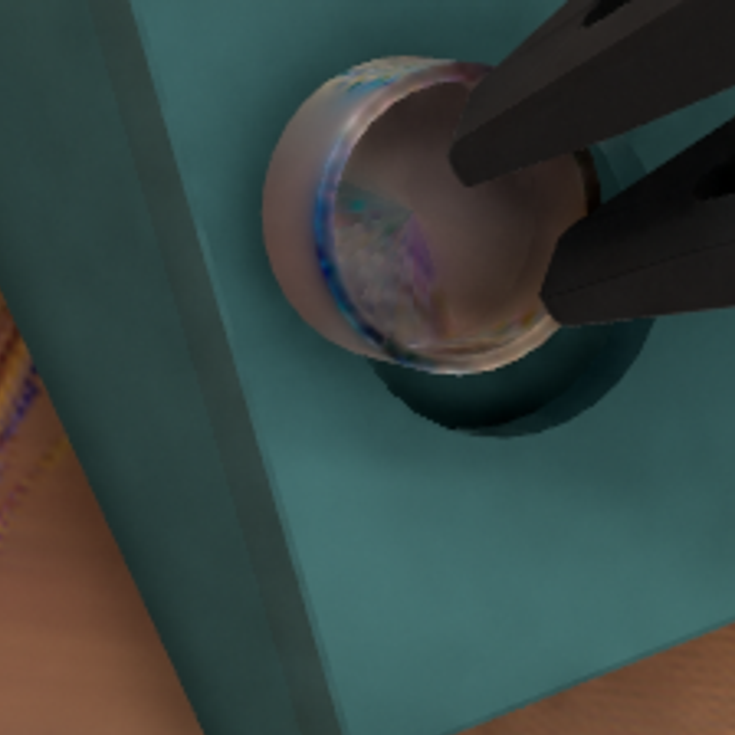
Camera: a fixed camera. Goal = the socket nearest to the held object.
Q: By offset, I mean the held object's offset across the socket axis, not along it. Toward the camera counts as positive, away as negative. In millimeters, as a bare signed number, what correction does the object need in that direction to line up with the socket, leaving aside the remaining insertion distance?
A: -13

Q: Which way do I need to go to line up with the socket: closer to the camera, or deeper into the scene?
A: Deeper into the scene.

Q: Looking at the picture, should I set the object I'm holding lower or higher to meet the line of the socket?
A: lower
